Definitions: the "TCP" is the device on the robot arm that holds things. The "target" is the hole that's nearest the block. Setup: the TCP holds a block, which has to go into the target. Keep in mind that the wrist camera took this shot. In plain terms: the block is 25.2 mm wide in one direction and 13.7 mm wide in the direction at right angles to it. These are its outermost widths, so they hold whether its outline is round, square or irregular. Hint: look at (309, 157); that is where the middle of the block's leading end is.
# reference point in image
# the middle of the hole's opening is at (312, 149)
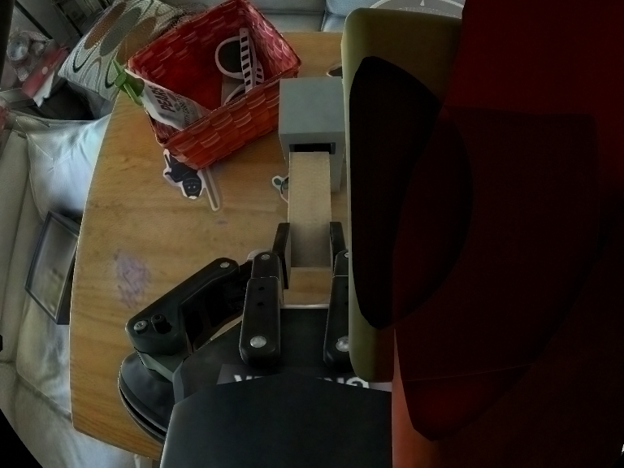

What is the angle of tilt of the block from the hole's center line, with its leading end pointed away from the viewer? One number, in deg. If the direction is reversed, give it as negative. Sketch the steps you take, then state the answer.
If it were straight, the block would be seen about 63° from end-on
It's seen about 58° from end-on
Its tail end leans 63 - 58 = 5° toward the viewer, so its leading end points away from the viewer
So: 5
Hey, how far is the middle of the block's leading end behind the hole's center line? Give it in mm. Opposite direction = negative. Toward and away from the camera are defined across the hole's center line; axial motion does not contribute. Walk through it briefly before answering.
Leading end at (309, 157), hole at (312, 149)
Gap along the axis ≈ 9.1 mm
Pushed straight in, it lands at (309, 145)
Its miss has a component of 4.4 px toward the viewer
Scale that way ≈ 0.71 px/mm
Offset = 4.4 / 0.71 = 6.2 mm
So: -6.2
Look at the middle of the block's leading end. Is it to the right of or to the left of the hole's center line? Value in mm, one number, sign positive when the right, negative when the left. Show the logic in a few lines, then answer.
Leading end at (309, 157), hole at (312, 149)
Gap along the axis ≈ 9.1 mm
Pushed straight in, it lands at (309, 145)
Its miss has a component of 3.5 px to the left
Scale that way ≈ 1.48 px/mm
Offset = 3.5 / 1.48 = 2.4 mm
So: -2.4
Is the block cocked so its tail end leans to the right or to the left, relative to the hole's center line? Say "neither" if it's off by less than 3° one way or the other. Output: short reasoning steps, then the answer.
Leading end at (309, 157)
50 mm back along its center line: (309, 229)
If it were straight, that would be at (311, 231)
The difference has a component of 1.6 px to the left
At about 1.67 px/mm, that's 1.6 / 1.67 = 1.0 mm
Its tail end leans asin(1.0 / 50) = 1° that way, so its leading end points to the right
So: neither
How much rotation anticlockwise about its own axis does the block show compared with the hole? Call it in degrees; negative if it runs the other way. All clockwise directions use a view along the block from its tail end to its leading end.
-2
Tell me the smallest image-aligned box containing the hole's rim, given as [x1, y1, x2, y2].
[292, 143, 331, 155]
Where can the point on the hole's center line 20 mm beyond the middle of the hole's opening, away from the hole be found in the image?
(313, 175)
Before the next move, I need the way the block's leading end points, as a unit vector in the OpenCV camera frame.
[-0.01, -0.95, 0.30]
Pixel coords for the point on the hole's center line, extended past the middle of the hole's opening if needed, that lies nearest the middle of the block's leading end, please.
(313, 161)
